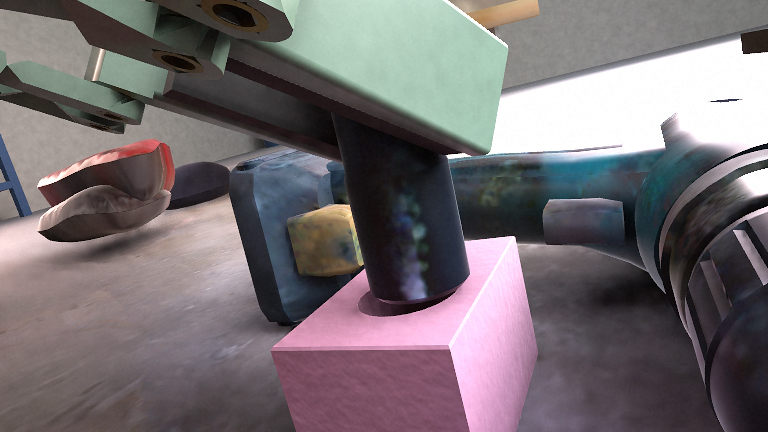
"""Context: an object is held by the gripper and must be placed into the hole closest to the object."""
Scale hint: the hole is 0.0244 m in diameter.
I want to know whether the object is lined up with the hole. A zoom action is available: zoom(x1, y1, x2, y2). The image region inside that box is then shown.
zoom(240, 100, 500, 360)
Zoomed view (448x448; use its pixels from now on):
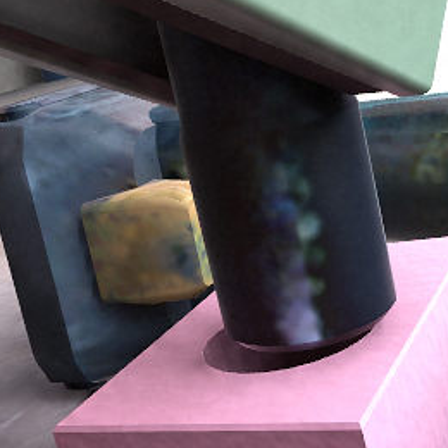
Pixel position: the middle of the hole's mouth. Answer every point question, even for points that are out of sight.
(289, 332)
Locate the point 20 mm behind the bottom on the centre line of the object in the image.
(280, 177)
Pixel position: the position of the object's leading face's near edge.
(321, 352)
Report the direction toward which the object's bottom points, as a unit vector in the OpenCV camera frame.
[0.22, 0.96, 0.19]
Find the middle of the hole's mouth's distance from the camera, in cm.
12.1 cm
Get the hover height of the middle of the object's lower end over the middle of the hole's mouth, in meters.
0.0012
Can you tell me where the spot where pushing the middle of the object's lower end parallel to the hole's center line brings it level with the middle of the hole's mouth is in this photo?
(314, 328)
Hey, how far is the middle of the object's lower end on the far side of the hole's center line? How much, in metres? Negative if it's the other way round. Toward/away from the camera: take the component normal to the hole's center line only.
-0.0010
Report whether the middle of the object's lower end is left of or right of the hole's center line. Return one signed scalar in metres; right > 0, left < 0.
0.0034
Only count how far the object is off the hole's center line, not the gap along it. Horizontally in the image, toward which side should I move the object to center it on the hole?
The left.
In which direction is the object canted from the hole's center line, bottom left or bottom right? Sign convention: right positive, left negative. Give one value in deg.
-1
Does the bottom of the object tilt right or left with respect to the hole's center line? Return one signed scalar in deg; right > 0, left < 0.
-1
